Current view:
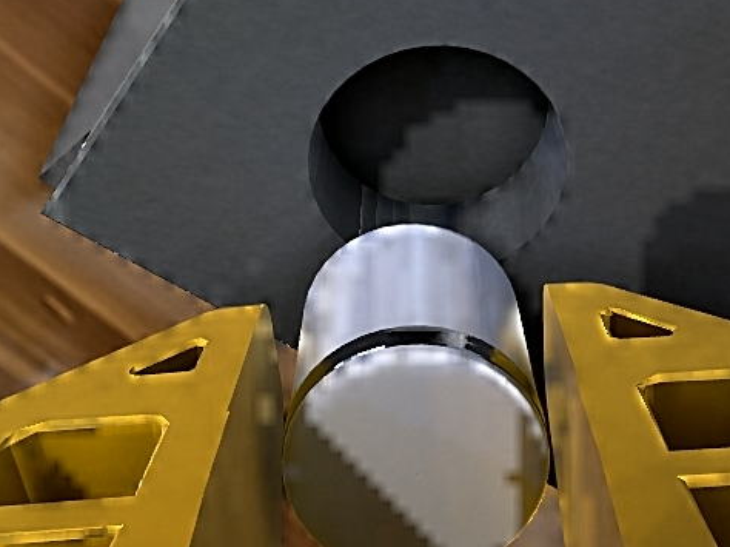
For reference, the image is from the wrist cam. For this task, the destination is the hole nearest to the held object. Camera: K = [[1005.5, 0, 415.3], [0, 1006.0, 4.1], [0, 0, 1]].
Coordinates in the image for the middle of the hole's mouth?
(437, 165)

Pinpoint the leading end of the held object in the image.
(410, 317)

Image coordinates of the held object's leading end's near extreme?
(406, 220)

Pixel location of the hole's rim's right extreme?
(567, 159)

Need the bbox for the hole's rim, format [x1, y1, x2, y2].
[308, 45, 567, 274]

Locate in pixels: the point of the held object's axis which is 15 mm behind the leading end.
(414, 414)

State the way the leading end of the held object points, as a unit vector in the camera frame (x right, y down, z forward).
[-0.03, -0.26, 0.96]

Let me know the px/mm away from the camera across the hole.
9.0

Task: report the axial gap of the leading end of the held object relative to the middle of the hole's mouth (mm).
2.7 mm

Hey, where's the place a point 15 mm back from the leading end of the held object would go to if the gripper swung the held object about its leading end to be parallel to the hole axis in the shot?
(412, 427)

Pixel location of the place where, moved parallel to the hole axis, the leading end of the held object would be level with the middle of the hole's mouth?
(410, 300)

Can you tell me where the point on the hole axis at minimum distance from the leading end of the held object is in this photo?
(438, 179)

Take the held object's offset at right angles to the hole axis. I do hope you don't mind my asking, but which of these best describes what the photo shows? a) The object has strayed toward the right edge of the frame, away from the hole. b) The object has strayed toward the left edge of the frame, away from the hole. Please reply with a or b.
b

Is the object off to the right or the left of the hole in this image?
The left

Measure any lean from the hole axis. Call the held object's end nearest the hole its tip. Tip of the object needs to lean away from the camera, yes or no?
No

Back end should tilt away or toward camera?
away

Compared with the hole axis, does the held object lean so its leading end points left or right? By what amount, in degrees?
left, 1 deg

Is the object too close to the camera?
No.

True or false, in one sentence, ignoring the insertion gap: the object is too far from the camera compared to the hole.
True, it is too far from the camera.

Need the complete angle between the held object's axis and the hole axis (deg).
5 deg
